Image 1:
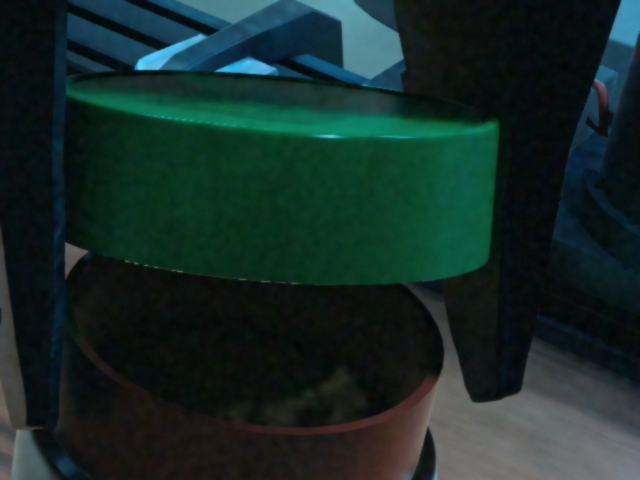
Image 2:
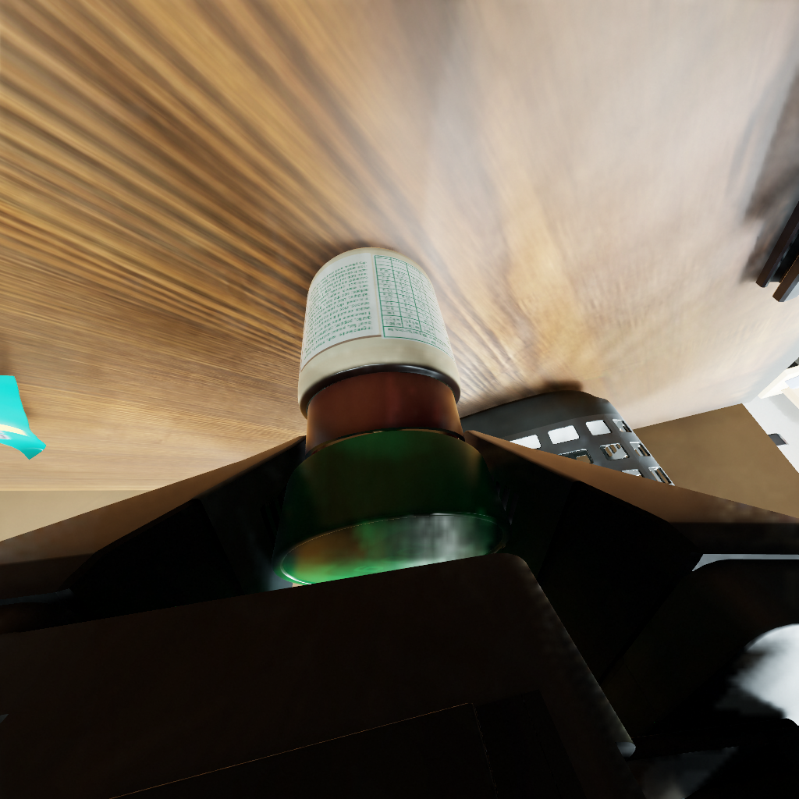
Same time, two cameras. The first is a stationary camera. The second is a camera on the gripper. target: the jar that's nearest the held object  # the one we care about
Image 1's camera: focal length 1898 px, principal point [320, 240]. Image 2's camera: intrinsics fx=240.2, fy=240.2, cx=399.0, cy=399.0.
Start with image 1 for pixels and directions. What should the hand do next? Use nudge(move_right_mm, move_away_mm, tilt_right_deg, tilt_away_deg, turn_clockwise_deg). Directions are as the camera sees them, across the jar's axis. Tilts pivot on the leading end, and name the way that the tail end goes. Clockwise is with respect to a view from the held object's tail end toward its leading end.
nudge(0.9, -2.3, 7, -18, 0)
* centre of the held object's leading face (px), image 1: [265, 234]
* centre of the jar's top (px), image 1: [255, 317]
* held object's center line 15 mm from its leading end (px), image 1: [273, 135]
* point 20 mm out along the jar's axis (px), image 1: [278, 204]
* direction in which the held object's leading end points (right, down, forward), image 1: [-0.09, 0.98, 0.19]
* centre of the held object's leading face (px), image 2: [390, 492]
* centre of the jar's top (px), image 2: [387, 455]
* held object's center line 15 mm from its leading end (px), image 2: [395, 539]
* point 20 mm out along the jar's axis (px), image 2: [393, 513]
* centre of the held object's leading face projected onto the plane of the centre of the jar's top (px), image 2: [387, 454]
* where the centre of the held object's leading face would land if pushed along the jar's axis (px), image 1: [250, 309]
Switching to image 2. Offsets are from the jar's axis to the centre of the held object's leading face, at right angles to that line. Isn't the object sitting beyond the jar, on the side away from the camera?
No
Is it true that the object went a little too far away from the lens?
No
